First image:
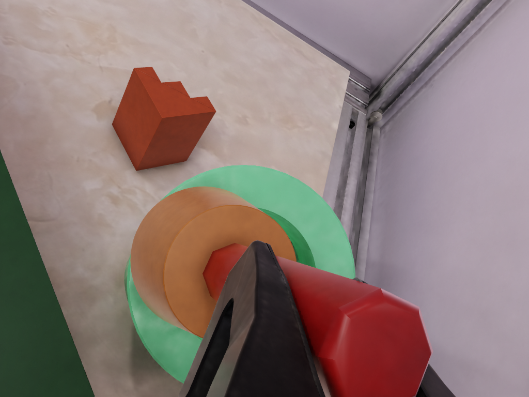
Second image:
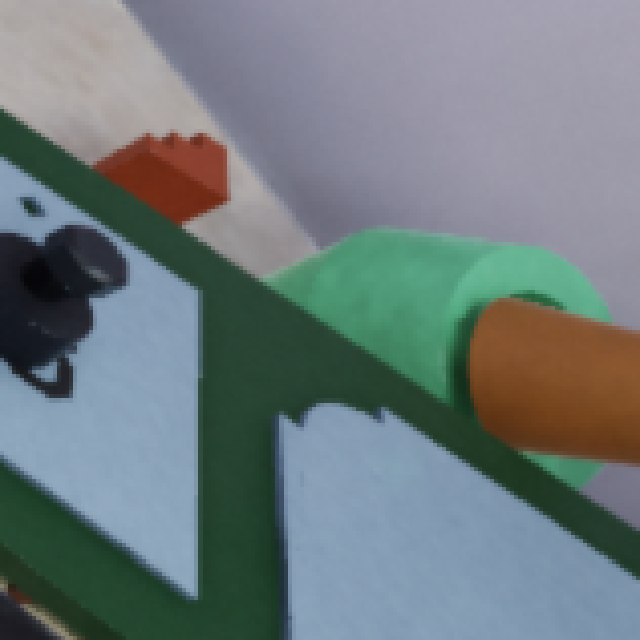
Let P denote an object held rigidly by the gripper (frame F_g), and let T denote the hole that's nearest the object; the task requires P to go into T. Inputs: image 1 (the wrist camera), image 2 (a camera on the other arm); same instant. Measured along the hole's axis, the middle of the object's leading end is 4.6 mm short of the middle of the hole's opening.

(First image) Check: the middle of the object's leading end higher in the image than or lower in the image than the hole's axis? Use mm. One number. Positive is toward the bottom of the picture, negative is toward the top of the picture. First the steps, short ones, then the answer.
Leading end at [204, 257], hole at [246, 279]
Gap along the axis ≈ 4.6 mm
Pushed straight in, it lands at [203, 257]
Its miss has a component of 22.5 px toward the top of the picture
Scale that way ≈ 2.2 px/mm
Offset = 22.5 / 2.2 = 10.2 mm
Answer: -10.2
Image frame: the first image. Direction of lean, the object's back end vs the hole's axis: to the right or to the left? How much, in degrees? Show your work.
Leading end at [204, 257]
50 mm back along its center line: [231, 273]
If it were straight, that would be at [215, 262]
The difference has a component of 16.7 px to the right
At about 2.85 px/mm, that's 16.7 / 2.85 = 5.9 mm
Its back end leans asin(5.9 / 50) = 7° that way, so its leading end points to the left
Answer: 7 deg right
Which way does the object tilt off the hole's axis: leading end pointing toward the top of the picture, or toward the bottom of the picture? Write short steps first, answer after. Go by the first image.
Leading end at [204, 257]
50 mm back along its center line: [231, 273]
If it were straight, that would be at [215, 262]
The difference has a component of 10.5 px toward the bottom of the picture
At about 2.88 px/mm, that's 10.5 / 2.88 = 3.6 mm
Its back end leans asin(3.6 / 50) = 4° that way, so its leading end points toward the top of the picture
Answer: Up
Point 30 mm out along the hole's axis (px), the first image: [258, 285]
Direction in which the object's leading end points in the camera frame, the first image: [-0.31, 0.01, 0.95]
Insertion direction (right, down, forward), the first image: [-0.19, 0.08, 0.98]
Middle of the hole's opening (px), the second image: [536, 371]
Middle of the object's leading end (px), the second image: [511, 373]
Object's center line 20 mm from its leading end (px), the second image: [579, 386]
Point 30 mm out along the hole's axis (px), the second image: [632, 390]
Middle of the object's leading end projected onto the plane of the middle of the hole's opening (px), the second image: [497, 370]
